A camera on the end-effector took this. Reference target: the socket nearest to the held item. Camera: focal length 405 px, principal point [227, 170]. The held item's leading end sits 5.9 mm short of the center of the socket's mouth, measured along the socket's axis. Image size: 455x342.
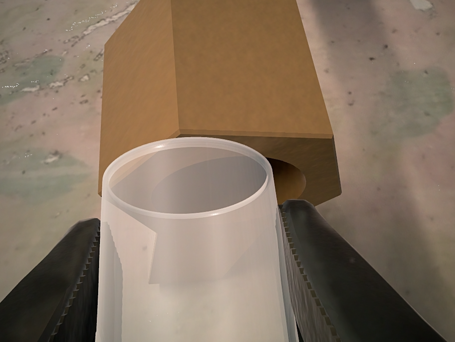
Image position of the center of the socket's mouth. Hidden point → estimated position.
[229, 195]

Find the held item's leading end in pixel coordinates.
[189, 182]

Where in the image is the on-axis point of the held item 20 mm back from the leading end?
[197, 319]

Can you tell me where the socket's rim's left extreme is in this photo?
[152, 203]

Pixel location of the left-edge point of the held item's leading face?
[105, 190]

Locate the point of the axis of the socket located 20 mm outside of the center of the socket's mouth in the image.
[241, 296]

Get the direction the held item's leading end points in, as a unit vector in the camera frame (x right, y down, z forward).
[-0.09, -0.87, 0.48]

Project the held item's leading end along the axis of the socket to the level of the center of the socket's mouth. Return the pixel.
[187, 150]

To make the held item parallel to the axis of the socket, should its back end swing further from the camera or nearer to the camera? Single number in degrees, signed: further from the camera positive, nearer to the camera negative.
0

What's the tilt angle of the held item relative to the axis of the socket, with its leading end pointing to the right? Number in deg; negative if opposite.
1

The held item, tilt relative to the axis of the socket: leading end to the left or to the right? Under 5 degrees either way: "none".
none

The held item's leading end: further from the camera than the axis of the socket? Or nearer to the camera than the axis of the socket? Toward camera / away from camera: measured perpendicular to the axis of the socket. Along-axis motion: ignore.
nearer

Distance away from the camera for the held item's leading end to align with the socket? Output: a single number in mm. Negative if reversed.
19

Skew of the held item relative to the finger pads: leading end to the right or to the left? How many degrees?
left, 1 degree
